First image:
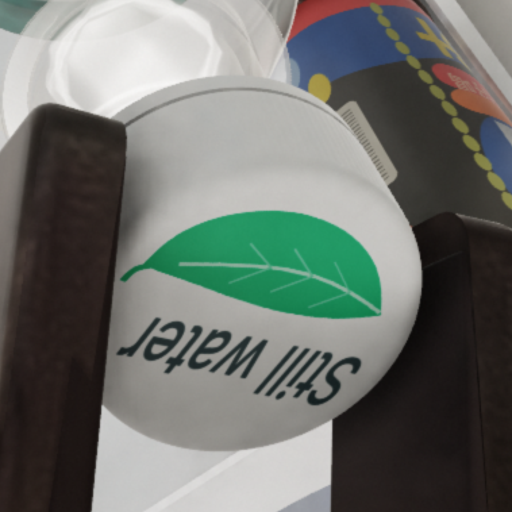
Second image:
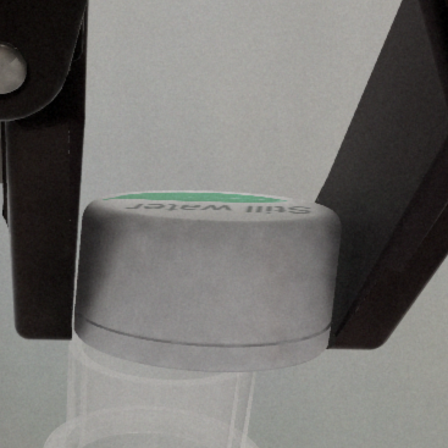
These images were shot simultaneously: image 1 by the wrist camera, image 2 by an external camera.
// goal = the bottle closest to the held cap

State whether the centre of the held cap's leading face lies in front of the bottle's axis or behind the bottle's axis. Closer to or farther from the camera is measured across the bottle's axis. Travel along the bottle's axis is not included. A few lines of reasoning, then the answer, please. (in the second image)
The second image: leading end at [197, 333], bottle at [162, 345]
The first image: leading end at [210, 226], bottle at [173, 188]
Let g be the gap along the axis, d the offset away from the second image's camera, and s the offset to the right in the second image
s ≈ 4.5 mm
In the second image it looks 2.0 mm out along the axis: 0.93 g + 0.36 d - 0.01 s = 2.0
In the first image it looks 4.7 mm out along the axis: 0.59 g - 0.57 d + 0.58 s = 4.7
Solving: g = 2.6 mm, d = -1.0 mm
So: In front

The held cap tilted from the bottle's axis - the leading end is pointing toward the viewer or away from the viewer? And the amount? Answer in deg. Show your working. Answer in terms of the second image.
Leading end at [197, 333]
10 mm back along its center line: [205, 256]
If it were straight, that would be at [205, 257]
The difference has a component of 1.8 px away from the viewer
At about 2.15 px/mm, that's 1.8 / 2.15 = 0.8 mm
Its tail end leans asin(0.8 / 10) = 5° that way, so its leading end points toward the viewer
So: Toward, 5 degrees
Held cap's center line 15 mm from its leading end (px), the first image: [250, 316]
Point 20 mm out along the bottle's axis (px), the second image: [175, 193]
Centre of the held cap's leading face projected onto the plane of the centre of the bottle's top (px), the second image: [195, 351]
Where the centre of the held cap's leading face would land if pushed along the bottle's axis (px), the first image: [205, 211]
